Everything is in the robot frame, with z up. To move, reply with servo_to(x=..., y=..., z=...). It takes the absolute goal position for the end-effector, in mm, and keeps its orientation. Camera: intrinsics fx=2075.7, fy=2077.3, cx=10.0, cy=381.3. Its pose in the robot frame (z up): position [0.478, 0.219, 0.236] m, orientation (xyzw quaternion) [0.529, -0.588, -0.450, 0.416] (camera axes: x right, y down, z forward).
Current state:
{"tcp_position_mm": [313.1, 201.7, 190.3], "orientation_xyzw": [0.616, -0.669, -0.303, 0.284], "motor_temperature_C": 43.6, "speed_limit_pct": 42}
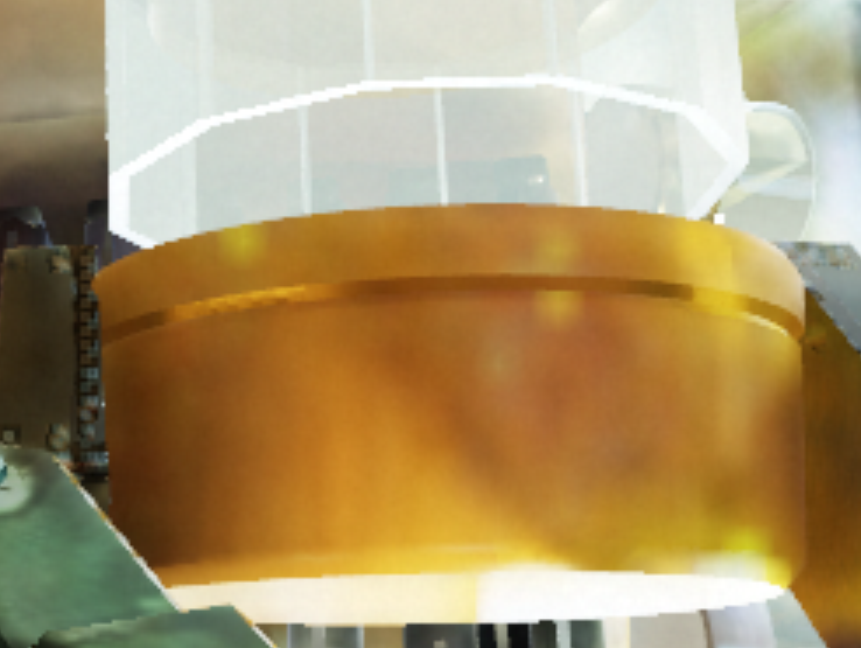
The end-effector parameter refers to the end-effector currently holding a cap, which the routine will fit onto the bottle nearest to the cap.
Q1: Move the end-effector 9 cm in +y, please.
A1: servo_to(x=313.1, y=291.7, z=190.3)
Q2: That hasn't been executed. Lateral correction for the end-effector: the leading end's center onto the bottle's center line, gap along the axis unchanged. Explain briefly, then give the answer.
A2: Now at [313.1, 201.7, 190.3]
Move by [3.2, 0.7, 0.0]
x: 313.1 + 3.2 = 316.3
y: 201.7 + 0.7 = 202.4
z: 190.3 + 0.0 = 190.3
Answer: servo_to(x=316.3, y=202.4, z=190.3)
